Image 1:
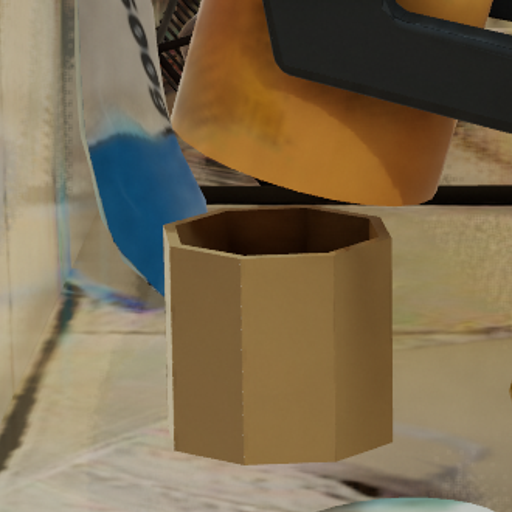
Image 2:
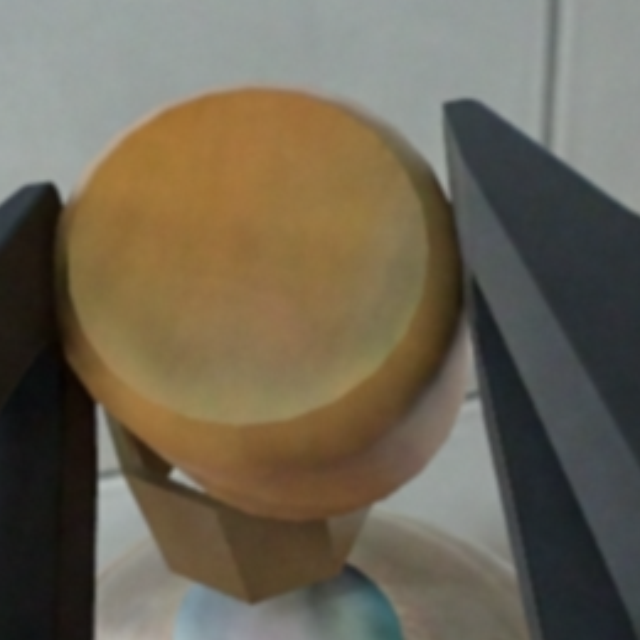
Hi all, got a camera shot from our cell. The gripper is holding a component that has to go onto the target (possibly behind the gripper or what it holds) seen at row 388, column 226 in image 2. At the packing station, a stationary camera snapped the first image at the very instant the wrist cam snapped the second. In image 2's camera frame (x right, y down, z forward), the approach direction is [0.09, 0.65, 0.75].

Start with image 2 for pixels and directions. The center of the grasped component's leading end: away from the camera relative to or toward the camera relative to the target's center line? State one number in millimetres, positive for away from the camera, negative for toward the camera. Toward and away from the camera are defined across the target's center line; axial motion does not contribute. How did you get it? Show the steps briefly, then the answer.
Image 2: leading end at (299, 355), target at (226, 388)
Image 1: leading end at (303, 154), target at (276, 231)
Let g be the gap along the axis, d the offset away from image 2's camera, and s the offset to the right in image 2
s ≈ 8.1 mm
In image 2 it looks 1.2 mm out along the axis: 0.56 g + 0.83 d - 0.05 s = 1.2
In image 1 it looks 9.3 mm out along the axis: 0.97 g + 0.01 d + 0.23 s = 9.3
Solving: g = 7.7 mm, d = -3.3 mm
Answer: -3.3
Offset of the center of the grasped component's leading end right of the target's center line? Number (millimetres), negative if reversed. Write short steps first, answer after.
Leading end at (299, 355), target at (226, 388)
Gap along the axis ≈ 7.6 mm
Pushed straight on, it lands at (307, 395)
Its miss has a component of 77.0 px right
Scale that way ≈ 9.48 px/mm
Offset = 77.0 / 9.48 = 8.1 mm
Answer: 8.1
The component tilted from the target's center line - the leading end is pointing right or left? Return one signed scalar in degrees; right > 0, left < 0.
3
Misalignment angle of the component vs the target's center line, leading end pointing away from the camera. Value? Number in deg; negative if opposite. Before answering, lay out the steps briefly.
If it were straight, the component would be seen about 35° from end-on
It's seen about 18° from end-on
Its tail end leans 35 - 18 = 17° toward the camera, so its leading end points away from the camera
Answer: 17
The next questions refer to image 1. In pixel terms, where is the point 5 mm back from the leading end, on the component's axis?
(314, 116)
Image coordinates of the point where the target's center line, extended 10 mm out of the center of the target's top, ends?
(275, 149)
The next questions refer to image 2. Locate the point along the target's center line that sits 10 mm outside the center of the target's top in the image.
(210, 335)
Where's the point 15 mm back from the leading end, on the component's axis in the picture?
(283, 304)
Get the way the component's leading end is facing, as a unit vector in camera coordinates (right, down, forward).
[0.08, 0.41, 0.91]
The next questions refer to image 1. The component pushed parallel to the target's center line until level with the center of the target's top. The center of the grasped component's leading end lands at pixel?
(304, 215)
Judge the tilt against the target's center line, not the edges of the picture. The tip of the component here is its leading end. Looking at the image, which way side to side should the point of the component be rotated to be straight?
Right
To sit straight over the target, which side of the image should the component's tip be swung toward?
Right
